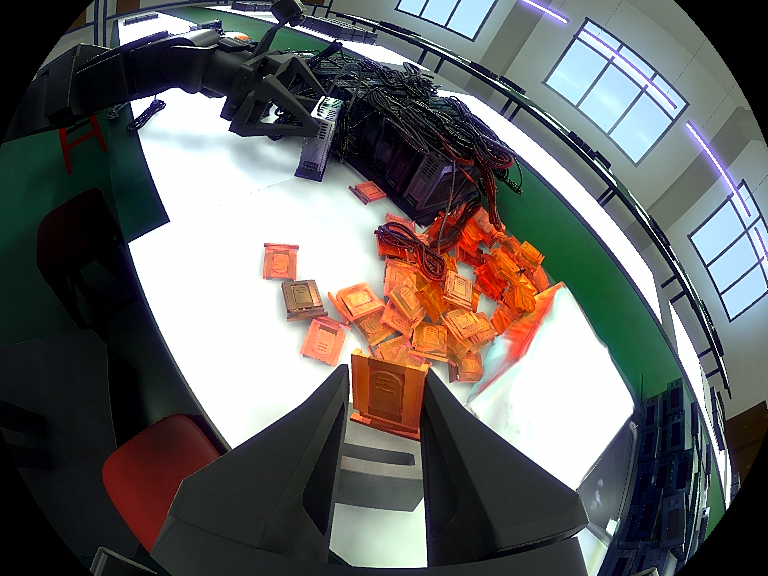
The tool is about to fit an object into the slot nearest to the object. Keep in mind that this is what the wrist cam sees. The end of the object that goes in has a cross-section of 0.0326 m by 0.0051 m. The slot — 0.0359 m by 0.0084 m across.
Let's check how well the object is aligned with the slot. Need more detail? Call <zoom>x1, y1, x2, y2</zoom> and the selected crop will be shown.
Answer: <zoom>300, 320, 480, 500</zoom>
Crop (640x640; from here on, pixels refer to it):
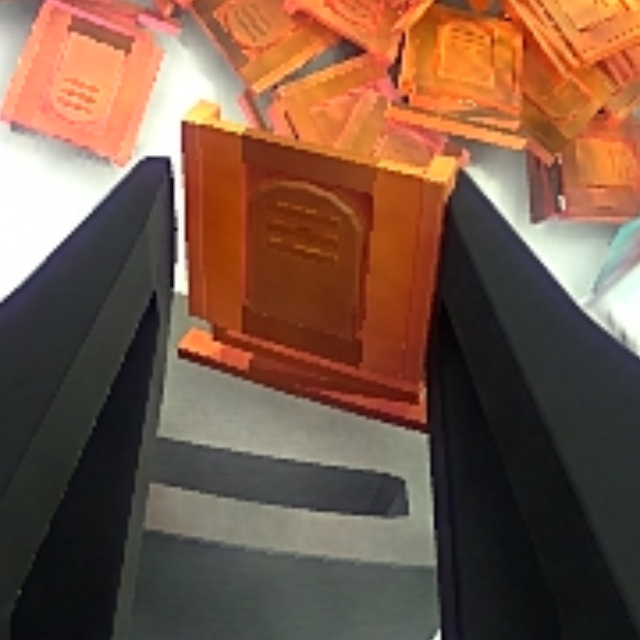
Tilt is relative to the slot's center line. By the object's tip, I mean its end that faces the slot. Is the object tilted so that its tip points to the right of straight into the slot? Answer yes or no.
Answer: yes
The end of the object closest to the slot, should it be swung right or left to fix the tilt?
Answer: It should be swung left.
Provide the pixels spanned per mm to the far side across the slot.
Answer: 5.7
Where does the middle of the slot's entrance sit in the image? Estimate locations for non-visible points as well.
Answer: [274, 480]
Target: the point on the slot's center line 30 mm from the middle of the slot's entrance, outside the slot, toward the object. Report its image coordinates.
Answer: [337, 320]
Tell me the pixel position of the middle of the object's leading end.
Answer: [305, 387]
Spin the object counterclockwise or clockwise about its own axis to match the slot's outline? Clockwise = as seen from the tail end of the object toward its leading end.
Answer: Counterclockwise
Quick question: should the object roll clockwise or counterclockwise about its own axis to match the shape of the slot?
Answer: Counterclockwise
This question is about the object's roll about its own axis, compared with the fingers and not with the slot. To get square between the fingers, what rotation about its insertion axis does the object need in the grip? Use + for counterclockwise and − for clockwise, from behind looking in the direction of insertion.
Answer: 22°
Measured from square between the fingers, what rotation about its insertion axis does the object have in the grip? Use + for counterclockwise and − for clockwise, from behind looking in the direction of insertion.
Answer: -22°
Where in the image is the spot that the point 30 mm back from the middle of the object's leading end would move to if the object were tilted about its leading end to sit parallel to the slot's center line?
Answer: [377, 194]
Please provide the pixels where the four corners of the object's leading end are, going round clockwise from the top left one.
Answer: [192, 338], [440, 412], [430, 435], [177, 357]
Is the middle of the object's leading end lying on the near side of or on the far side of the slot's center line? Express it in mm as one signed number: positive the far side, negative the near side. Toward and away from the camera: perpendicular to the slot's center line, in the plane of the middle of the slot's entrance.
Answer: +2.2
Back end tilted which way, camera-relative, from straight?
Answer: Toward the camera.
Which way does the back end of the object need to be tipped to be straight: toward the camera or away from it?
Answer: The back end needs to be tipped away from the camera.
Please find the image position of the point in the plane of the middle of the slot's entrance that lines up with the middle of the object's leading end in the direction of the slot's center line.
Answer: [273, 467]
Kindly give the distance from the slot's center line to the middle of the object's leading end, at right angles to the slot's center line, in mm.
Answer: 2.3 mm
